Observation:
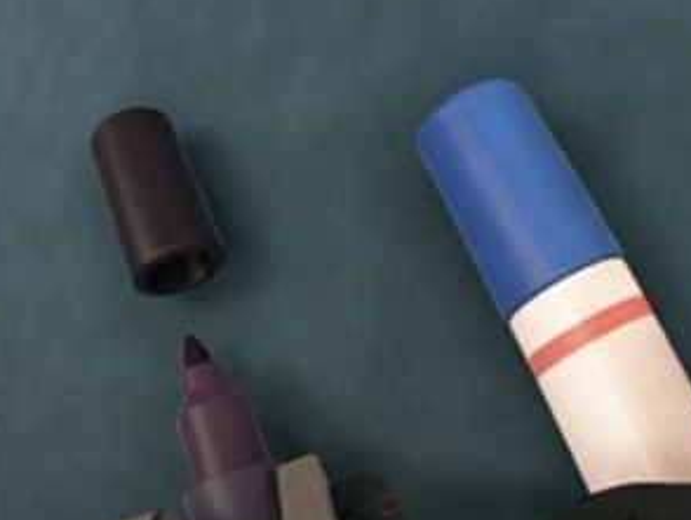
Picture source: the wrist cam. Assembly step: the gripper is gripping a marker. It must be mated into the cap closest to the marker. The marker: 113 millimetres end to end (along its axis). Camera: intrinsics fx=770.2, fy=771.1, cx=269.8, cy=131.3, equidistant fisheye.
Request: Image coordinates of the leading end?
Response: (189, 336)

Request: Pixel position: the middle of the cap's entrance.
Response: (180, 271)

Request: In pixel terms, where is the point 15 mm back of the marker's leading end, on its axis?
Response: (215, 419)

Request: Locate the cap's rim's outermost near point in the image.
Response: (174, 255)

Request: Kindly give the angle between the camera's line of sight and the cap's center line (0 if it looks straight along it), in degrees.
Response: 64

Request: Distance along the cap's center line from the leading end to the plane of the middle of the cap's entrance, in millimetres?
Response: 13.4 mm

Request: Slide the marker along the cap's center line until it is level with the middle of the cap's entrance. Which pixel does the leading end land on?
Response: (163, 268)

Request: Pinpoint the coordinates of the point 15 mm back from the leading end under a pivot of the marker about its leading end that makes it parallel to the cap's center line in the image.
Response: (221, 419)

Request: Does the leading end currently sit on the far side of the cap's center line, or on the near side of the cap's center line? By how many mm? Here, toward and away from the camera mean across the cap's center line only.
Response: 3.4 mm to the near side

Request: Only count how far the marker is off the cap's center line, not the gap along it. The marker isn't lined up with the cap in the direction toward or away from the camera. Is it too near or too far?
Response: Too near

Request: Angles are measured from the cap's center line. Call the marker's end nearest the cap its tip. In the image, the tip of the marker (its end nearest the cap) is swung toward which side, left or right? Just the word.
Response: right

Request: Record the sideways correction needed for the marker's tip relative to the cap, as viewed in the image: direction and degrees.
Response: Left, 3°

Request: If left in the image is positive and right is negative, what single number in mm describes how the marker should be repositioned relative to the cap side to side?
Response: -2.5 mm

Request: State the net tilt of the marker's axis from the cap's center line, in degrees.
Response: 4
